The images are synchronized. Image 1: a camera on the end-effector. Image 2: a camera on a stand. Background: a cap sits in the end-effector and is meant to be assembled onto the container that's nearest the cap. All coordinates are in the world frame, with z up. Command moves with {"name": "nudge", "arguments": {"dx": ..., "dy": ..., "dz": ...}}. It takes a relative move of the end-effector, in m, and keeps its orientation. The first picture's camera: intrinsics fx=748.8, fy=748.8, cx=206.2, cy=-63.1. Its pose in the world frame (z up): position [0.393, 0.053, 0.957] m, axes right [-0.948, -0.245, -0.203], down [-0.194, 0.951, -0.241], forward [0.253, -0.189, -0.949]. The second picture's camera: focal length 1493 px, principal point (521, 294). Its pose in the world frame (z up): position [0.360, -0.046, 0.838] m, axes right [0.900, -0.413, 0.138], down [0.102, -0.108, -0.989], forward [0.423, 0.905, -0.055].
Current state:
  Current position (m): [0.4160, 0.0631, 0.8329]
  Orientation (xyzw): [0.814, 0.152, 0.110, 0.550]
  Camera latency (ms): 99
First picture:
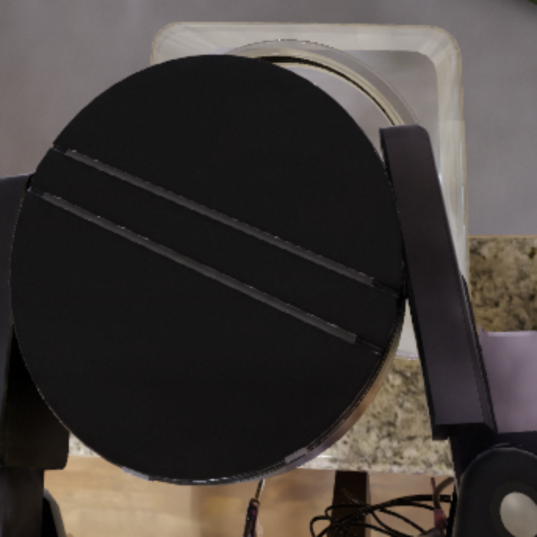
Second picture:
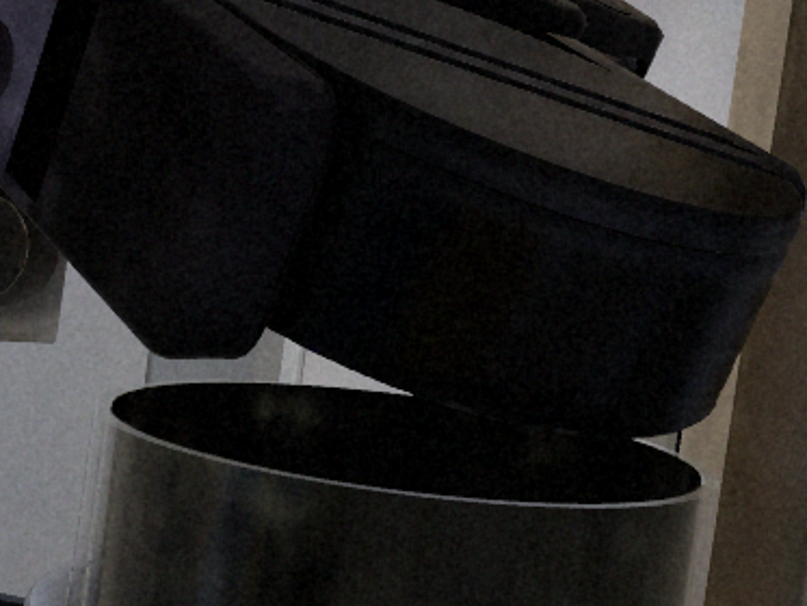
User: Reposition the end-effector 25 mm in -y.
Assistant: {"name": "nudge", "arguments": {"dx": 0.0000, "dy": -0.0250, "dz": 0.0000}}
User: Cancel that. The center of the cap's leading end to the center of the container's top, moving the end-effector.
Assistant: {"name": "nudge", "arguments": {"dx": -0.0043, "dy": -0.0114, "dz": -0.0124}}
